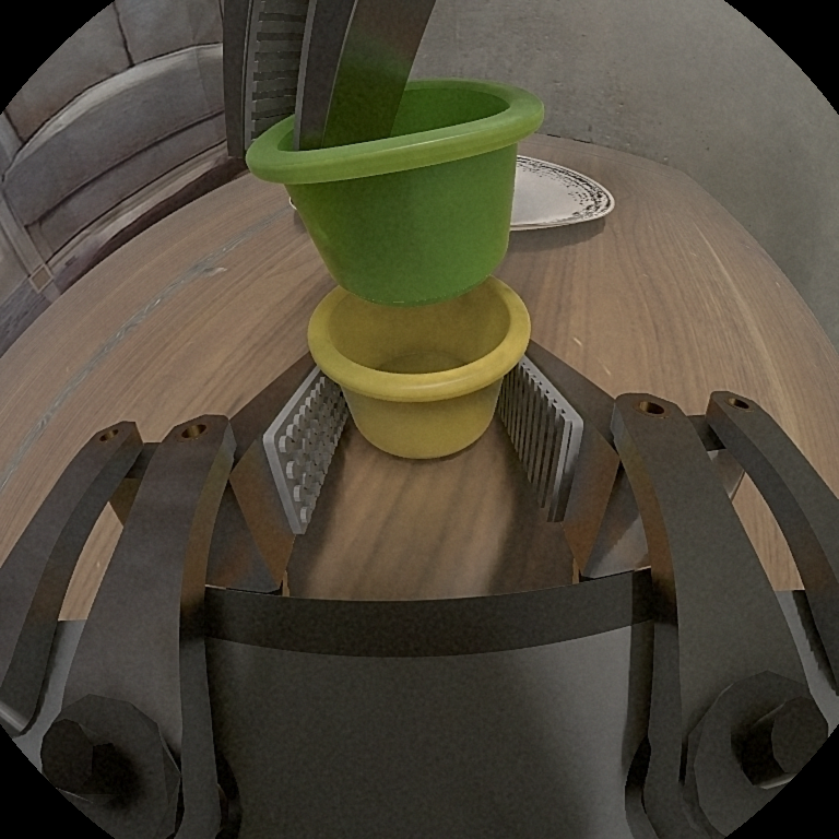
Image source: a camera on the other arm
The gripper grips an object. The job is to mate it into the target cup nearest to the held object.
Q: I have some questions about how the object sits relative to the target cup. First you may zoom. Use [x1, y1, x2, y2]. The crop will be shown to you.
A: [170, 0, 650, 480]
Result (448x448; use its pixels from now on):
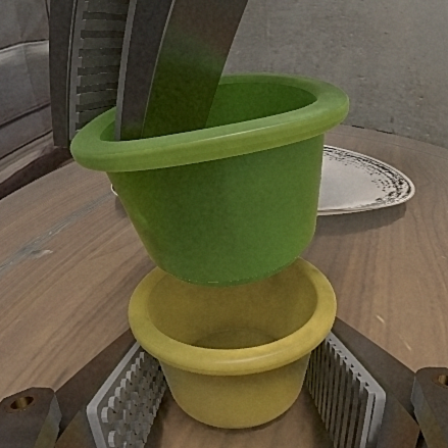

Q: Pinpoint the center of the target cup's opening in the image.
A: (231, 288)

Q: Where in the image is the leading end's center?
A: (231, 234)

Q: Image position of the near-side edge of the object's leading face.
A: (236, 286)

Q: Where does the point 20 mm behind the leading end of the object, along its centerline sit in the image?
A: (216, 160)

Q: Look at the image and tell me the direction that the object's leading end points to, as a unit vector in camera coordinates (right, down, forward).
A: [0.14, 0.44, 0.89]

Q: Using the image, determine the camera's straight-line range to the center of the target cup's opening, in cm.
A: 8.8 cm

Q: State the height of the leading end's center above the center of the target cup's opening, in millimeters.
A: 14.7

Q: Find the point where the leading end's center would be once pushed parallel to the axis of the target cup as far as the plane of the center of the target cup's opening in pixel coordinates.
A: (233, 284)

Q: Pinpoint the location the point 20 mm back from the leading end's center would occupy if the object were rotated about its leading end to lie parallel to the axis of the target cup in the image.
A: (226, 154)

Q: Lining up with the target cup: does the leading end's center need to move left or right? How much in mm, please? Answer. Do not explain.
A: 0.8 mm left

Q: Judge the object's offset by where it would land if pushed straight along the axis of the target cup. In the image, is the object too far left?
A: No

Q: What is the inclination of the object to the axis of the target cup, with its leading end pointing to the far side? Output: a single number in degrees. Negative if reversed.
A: +12

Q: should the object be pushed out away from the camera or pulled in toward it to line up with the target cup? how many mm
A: pulled in toward the camera, 1.8 mm

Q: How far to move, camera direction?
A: 1.8 mm toward the camera.

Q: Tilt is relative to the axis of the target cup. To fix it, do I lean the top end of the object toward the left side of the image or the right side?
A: Right side

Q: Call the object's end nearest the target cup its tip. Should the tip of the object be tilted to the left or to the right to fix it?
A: The tip should be tilted to the left.
